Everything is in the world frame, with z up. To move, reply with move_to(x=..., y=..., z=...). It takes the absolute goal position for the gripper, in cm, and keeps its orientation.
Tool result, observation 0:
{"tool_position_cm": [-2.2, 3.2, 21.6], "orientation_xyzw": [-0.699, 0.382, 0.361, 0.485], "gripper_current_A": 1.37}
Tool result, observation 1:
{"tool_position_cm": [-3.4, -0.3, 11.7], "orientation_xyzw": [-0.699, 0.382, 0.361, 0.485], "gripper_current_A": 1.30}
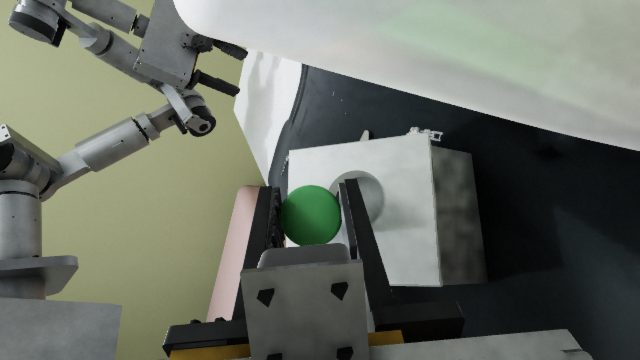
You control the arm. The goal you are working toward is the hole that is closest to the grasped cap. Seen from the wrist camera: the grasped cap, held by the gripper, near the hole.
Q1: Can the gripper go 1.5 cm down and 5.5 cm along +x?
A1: move_to(x=2.1, y=-0.3, z=10.2)

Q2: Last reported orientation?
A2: [-0.699, 0.382, 0.361, 0.485]

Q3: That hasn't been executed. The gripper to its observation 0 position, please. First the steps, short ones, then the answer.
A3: Now at [-3.4, -0.3, 11.7]
Move by [1.2, 3.5, 9.9]
x: -3.4 + 1.2 = -2.2
y: -0.3 + 3.5 = 3.2
z: 11.7 + 9.9 = 21.6
Answer: move_to(x=-2.2, y=3.2, z=21.6)
